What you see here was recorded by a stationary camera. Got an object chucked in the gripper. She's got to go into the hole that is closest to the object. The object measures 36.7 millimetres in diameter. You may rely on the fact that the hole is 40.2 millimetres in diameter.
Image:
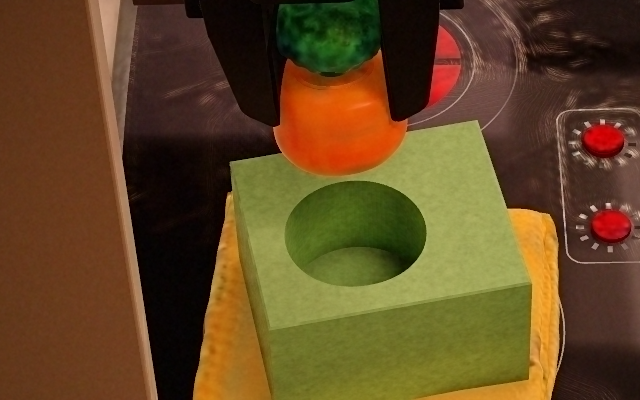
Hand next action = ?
Tilt the object's upper end 3° to the right and 10° toward the viewer, pivoting on its bottom. Move the object 2.3 mm to the right and 6.6 mm toward the viewer. Then guide it straight in.
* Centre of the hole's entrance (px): [355, 232]
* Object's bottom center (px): [342, 142]
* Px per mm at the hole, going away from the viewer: 2.6
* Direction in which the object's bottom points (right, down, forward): [0.10, 0.79, 0.60]
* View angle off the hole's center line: 42°
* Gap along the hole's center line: 30.5 mm
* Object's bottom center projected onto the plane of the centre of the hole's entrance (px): [346, 216]
